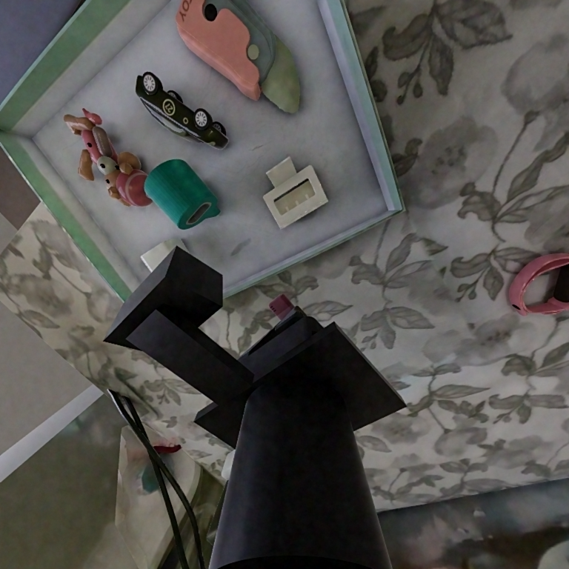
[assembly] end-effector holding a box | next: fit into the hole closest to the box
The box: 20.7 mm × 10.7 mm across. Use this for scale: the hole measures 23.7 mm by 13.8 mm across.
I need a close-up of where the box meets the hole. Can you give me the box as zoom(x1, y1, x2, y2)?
zoom(150, 200, 300, 350)
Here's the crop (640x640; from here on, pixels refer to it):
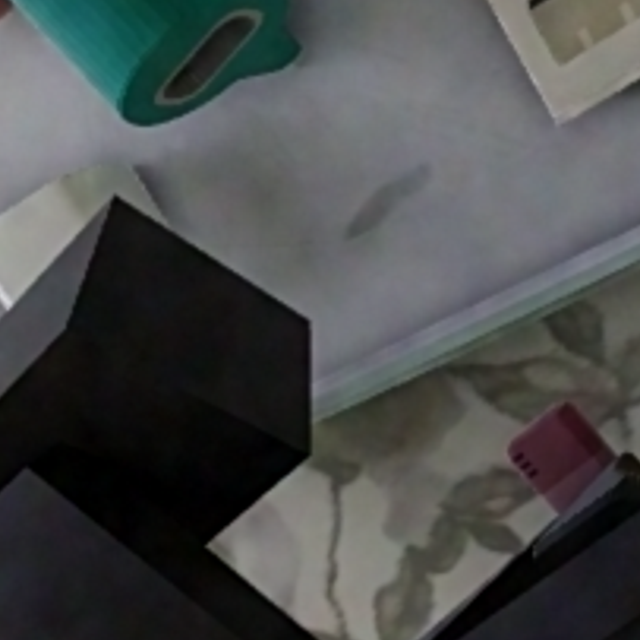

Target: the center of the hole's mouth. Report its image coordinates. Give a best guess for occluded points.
(209, 58)

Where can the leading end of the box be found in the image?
(533, 422)

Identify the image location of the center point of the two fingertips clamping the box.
(610, 501)

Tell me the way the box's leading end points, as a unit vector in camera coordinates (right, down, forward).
[-0.65, -0.75, -0.11]

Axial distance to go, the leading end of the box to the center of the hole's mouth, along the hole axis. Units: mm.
103.1 mm

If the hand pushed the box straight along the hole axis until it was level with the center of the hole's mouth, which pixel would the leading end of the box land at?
(221, 74)

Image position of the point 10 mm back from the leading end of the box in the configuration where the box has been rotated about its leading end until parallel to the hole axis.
(560, 453)

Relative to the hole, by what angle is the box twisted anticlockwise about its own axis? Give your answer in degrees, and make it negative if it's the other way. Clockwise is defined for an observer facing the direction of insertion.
-1

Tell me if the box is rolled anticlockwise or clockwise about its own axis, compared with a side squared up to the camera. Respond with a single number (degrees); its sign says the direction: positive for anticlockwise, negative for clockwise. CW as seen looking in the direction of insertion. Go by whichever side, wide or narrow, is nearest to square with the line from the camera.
+22

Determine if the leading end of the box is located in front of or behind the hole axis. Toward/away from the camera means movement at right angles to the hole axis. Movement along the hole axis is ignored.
behind

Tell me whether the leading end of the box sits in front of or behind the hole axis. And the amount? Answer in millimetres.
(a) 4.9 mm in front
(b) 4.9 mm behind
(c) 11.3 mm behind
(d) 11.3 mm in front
c

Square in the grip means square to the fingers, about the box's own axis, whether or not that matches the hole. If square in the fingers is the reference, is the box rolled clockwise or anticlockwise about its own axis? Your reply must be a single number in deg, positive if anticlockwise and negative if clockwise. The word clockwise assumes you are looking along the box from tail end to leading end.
+1

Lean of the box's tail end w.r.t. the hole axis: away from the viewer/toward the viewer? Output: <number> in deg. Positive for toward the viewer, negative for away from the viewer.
+4

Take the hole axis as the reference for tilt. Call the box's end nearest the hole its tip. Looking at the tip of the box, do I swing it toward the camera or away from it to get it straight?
Toward
